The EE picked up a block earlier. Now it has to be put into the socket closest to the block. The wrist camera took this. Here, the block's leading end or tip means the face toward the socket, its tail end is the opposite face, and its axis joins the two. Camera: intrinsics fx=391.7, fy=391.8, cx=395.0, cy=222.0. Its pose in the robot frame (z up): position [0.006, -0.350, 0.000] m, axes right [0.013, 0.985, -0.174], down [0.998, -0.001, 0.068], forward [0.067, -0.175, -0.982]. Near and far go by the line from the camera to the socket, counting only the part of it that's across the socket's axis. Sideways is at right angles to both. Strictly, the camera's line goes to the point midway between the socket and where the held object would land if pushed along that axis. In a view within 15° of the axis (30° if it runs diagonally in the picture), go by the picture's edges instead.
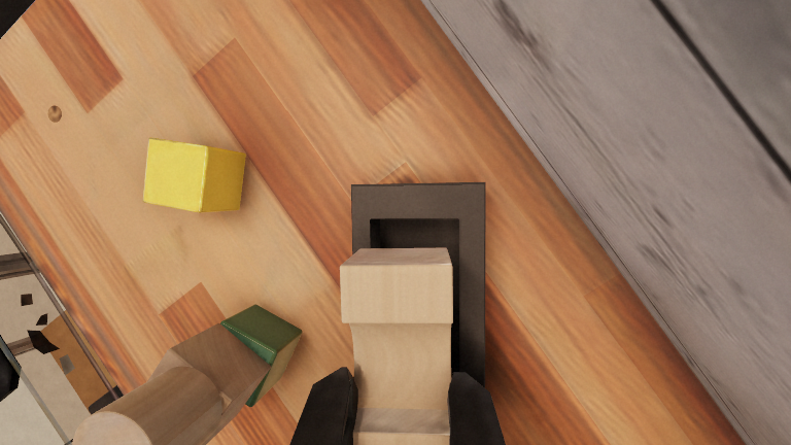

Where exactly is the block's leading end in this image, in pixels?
(405, 337)
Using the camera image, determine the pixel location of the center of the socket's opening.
(414, 305)
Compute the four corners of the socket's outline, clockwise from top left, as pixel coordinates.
(369, 218), (459, 218), (459, 393), (372, 386)
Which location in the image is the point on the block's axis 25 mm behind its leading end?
(399, 371)
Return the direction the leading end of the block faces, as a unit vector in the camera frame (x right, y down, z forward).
[0.09, -0.08, 0.99]
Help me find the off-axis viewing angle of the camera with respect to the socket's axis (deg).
17 degrees
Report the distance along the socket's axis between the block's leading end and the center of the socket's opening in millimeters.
13.7 mm
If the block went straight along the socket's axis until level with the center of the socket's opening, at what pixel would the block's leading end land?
(410, 323)
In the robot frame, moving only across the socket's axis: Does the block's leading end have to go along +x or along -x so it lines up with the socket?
-x
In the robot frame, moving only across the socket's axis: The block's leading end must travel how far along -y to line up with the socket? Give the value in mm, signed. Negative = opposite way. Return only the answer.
-1.5
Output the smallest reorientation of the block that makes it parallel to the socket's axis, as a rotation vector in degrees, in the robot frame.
[5, -1, 0]
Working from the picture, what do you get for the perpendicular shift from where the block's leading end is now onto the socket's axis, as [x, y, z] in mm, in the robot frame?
[-6.9, 1.5, 0.0]
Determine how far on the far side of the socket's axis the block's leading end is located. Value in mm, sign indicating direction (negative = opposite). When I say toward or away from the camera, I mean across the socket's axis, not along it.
+7.0
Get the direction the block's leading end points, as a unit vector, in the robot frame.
[-0.01, -0.09, -1.00]
